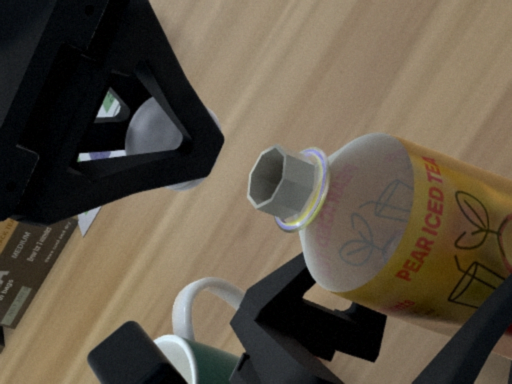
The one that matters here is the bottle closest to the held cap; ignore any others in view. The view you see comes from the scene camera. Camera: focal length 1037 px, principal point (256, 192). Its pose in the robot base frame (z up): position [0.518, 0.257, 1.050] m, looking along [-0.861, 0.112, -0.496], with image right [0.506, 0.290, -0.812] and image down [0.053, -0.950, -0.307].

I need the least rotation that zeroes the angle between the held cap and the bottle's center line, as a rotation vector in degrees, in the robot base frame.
[-2, -18, 0]
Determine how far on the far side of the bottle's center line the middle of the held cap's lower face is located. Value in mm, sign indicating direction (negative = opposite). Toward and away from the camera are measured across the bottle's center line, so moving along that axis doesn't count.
0
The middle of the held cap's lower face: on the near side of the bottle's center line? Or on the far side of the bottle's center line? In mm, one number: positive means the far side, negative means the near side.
0
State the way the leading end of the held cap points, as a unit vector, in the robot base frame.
[-0.31, 0.03, -0.95]
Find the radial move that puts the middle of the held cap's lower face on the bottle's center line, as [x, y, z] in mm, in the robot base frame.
[-0.2, 0.8, 0.0]
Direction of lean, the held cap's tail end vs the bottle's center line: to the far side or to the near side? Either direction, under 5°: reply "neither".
near side
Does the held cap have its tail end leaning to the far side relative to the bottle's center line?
no
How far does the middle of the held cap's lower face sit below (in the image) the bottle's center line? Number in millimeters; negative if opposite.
+1
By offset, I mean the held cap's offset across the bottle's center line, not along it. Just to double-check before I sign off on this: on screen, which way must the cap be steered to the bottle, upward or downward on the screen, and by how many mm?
Upward, 1 mm
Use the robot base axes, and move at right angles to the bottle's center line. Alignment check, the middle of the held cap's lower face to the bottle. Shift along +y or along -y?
+y
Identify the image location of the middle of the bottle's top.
(266, 176)
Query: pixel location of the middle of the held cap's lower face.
(187, 148)
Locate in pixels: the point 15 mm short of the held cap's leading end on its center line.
(156, 134)
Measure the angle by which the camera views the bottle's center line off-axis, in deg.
60°
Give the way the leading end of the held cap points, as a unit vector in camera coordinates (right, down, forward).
[0.62, 0.25, 0.74]
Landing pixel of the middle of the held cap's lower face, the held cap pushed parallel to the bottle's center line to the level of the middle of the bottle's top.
(265, 178)
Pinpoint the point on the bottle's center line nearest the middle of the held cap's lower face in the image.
(188, 145)
